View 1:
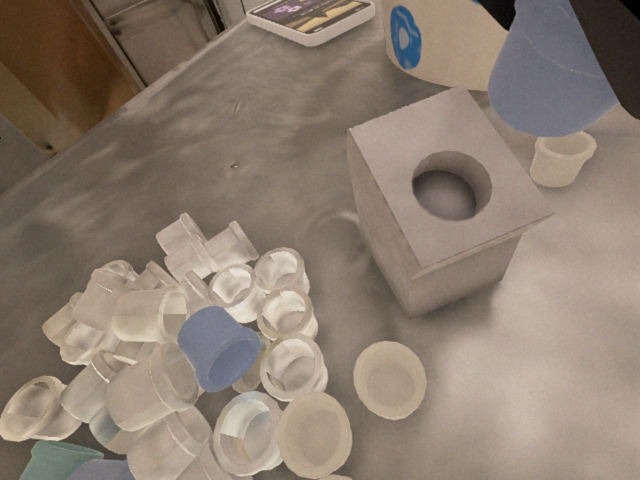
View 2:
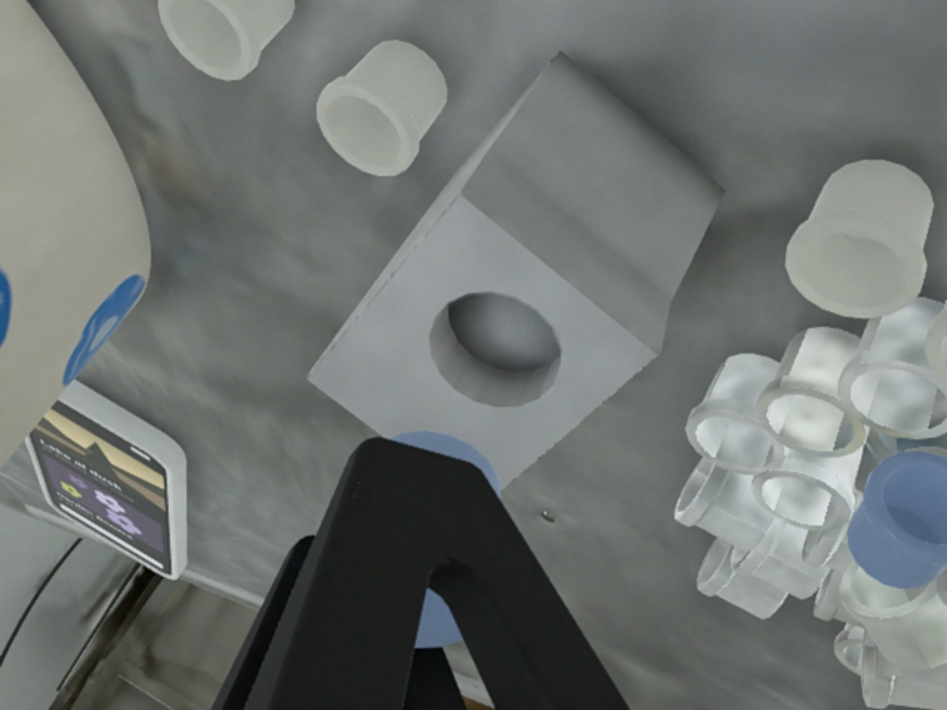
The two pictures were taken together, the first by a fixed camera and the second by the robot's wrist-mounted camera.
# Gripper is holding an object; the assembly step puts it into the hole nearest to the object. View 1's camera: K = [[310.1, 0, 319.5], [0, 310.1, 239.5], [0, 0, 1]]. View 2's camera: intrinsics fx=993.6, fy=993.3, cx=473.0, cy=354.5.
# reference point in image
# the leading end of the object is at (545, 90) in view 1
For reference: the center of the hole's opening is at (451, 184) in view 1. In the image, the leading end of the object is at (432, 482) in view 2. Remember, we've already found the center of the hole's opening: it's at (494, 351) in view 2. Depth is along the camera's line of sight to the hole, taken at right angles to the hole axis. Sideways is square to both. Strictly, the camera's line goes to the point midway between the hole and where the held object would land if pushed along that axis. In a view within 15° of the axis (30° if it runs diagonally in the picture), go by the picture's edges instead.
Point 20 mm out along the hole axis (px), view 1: (483, 137)
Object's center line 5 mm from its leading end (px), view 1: (564, 64)
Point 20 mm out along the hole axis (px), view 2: (459, 429)
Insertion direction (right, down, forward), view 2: [0.26, -0.53, 0.81]
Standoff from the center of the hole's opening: 3.5 cm
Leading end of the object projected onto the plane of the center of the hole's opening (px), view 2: (501, 333)
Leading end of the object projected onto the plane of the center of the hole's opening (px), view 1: (462, 193)

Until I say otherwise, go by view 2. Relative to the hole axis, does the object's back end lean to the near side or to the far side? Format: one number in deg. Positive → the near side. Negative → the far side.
0

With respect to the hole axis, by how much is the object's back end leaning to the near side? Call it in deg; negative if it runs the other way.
0

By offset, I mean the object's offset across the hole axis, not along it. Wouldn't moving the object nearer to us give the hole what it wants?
No

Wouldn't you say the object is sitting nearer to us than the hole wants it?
Yes

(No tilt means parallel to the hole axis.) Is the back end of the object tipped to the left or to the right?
right

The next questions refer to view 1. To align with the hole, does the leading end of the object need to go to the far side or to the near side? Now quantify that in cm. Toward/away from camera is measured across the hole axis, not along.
Far side, 0.1 cm
